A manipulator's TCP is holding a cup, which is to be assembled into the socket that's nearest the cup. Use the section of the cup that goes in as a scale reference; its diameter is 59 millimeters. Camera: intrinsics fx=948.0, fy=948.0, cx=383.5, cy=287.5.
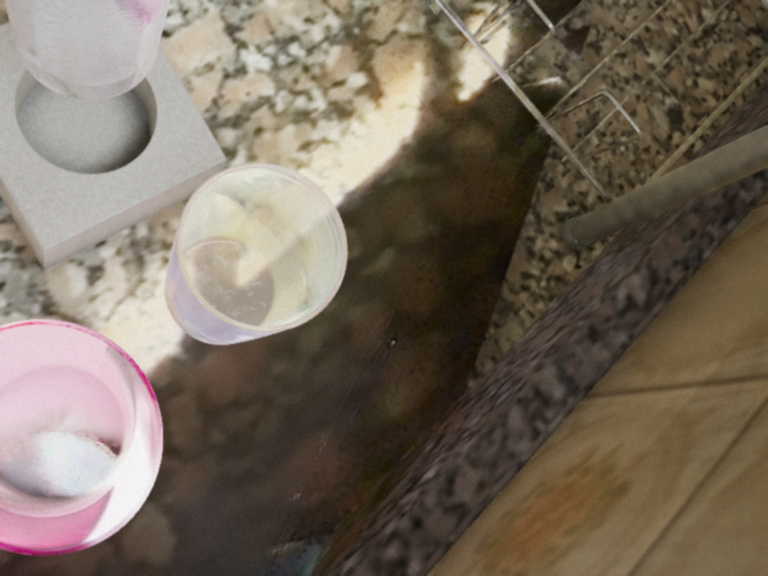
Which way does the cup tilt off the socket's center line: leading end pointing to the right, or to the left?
Right

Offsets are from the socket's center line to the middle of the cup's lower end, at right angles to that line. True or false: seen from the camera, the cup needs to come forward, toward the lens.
True

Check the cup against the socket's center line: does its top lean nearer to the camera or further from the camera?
Further

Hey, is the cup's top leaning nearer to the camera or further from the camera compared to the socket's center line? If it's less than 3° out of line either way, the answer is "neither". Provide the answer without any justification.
Further
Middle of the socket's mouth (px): [87, 108]
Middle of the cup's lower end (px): [86, 42]
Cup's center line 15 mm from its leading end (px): [87, 20]
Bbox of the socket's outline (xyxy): [14, 43, 157, 174]
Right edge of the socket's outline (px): [157, 117]
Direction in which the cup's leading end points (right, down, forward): [-0.29, 0.33, 0.90]
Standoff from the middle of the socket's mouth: 46.4 mm
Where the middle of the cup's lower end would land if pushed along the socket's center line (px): [83, 84]
